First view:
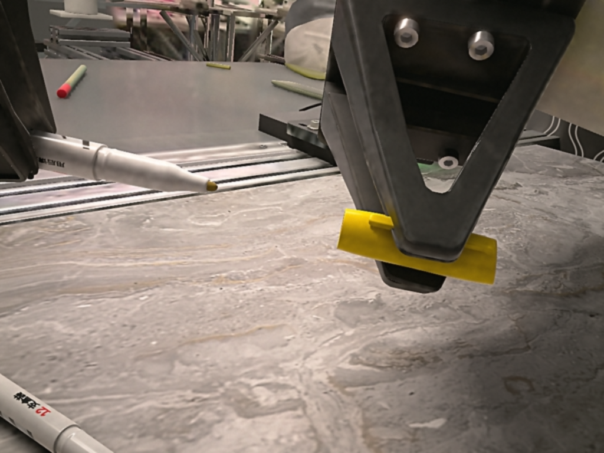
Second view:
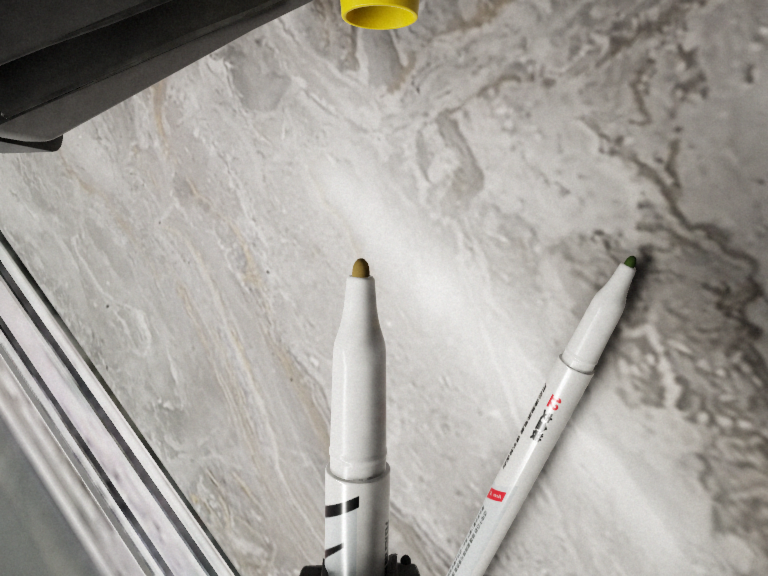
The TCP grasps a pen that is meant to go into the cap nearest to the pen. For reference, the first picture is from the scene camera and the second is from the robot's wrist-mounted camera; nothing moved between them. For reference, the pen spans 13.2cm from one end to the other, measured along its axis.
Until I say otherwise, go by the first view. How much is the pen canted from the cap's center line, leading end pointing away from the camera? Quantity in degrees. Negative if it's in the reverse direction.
-1.3
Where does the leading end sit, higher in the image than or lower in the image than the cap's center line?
higher
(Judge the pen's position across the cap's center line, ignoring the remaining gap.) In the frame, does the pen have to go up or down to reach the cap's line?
It has to go down in the frame.
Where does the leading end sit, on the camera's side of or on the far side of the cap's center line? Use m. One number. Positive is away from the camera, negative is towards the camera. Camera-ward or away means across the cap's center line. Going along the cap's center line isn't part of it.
-0.0006
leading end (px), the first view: (217,188)
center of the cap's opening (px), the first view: (341,228)
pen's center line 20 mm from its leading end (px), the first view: (145,172)
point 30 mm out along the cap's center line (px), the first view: (230,204)
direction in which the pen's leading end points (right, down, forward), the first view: [0.97, 0.21, -0.08]
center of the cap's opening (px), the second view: (379,17)
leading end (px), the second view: (361,257)
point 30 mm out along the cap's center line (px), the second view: (378,229)
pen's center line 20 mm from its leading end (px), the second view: (359,390)
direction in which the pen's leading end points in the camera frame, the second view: [0.02, -0.99, -0.15]
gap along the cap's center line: 0.0340 m
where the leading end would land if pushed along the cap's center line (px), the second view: (362,11)
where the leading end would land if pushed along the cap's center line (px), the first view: (344,215)
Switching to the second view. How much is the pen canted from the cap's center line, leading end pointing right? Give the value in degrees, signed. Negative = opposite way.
0.7
